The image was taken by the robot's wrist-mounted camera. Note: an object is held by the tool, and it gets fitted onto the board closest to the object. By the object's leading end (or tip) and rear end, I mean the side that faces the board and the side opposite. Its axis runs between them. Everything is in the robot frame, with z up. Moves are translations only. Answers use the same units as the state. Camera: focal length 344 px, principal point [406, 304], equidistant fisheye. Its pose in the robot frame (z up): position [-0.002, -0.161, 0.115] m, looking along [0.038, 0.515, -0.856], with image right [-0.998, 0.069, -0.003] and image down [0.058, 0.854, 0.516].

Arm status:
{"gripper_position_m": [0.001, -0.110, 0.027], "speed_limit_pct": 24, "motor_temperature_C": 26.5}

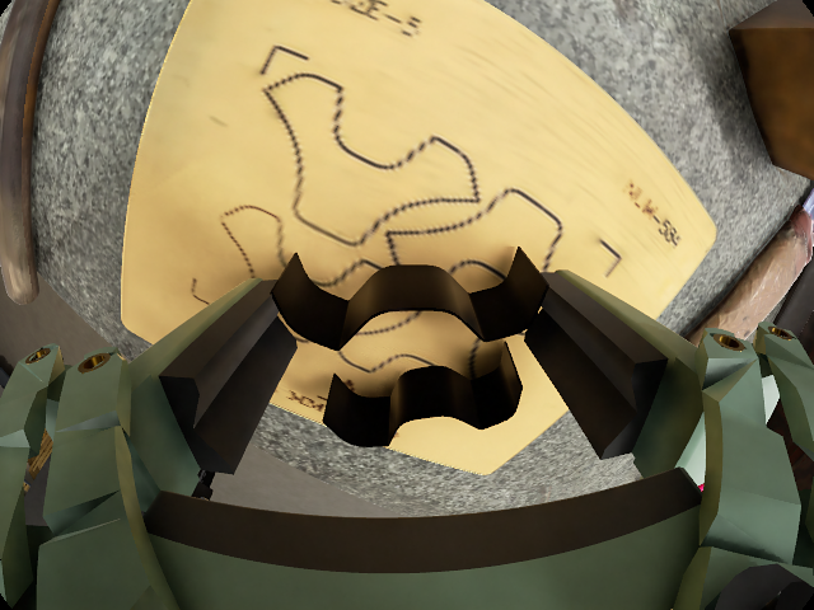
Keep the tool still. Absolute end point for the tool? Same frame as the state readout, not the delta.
[0.001, -0.110, 0.027]
